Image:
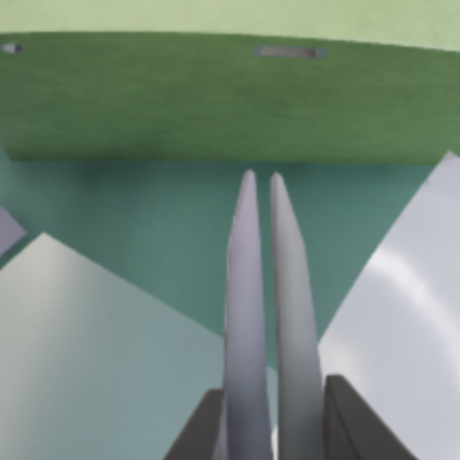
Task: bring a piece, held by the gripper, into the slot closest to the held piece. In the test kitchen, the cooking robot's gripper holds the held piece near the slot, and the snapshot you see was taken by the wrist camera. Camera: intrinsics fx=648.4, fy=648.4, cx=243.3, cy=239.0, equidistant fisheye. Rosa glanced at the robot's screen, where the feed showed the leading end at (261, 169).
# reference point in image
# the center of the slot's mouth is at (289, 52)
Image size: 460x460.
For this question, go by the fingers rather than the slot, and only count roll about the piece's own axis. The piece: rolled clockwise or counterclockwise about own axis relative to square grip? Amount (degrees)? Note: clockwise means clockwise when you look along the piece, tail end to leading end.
12° clockwise

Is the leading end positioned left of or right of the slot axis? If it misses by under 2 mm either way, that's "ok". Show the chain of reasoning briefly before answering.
Leading end at (261, 169), slot at (289, 52)
Gap along the axis ≈ 24.7 mm
Pushed straight in, it lands at (256, 53)
Its miss has a component of 33.0 px left
Scale that way ≈ 4.9 px/mm
Offset = 33.0 / 4.9 = 6.7 mm
So: left

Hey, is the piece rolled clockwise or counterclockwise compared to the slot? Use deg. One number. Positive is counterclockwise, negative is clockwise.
-1

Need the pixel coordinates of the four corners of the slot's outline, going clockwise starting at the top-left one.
(262, 46), (321, 49), (315, 58), (258, 55)

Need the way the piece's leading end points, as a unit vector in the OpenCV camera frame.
[-0.04, -0.98, 0.17]
